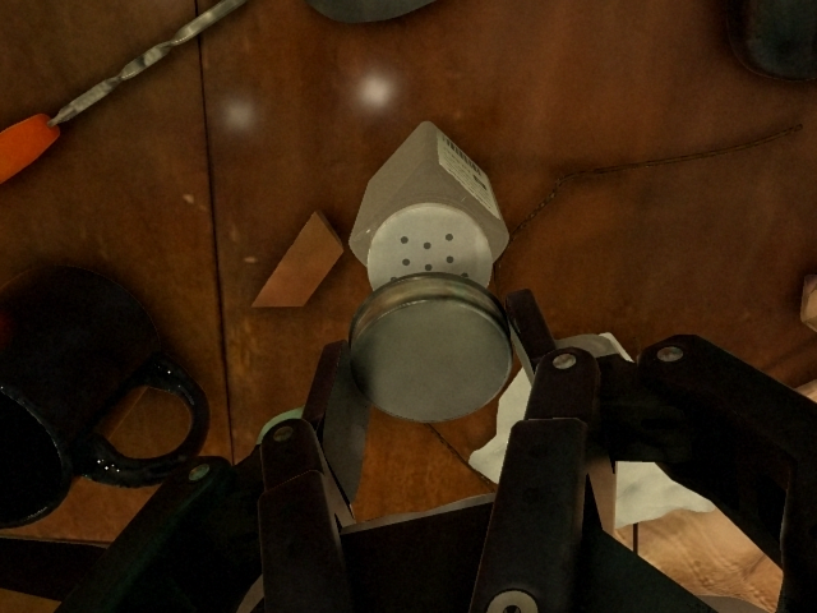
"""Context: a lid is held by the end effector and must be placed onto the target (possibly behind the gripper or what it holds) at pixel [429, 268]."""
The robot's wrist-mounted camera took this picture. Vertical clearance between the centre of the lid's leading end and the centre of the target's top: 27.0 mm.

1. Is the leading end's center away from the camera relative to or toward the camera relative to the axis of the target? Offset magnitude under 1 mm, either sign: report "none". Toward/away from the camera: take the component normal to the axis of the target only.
Away
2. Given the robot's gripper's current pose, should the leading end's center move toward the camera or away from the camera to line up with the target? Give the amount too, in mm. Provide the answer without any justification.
10 mm toward
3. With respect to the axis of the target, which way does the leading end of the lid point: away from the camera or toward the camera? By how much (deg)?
9° toward
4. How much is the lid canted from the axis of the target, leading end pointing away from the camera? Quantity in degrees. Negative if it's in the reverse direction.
-9
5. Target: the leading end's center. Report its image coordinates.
(429, 339)
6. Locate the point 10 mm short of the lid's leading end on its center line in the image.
(431, 363)
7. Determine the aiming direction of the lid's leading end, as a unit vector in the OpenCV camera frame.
[-0.03, -0.57, 0.82]
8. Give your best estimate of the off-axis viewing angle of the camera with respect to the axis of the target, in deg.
23
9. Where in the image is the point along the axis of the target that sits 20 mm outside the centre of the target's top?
(430, 296)
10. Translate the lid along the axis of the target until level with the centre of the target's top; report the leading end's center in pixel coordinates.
(428, 297)
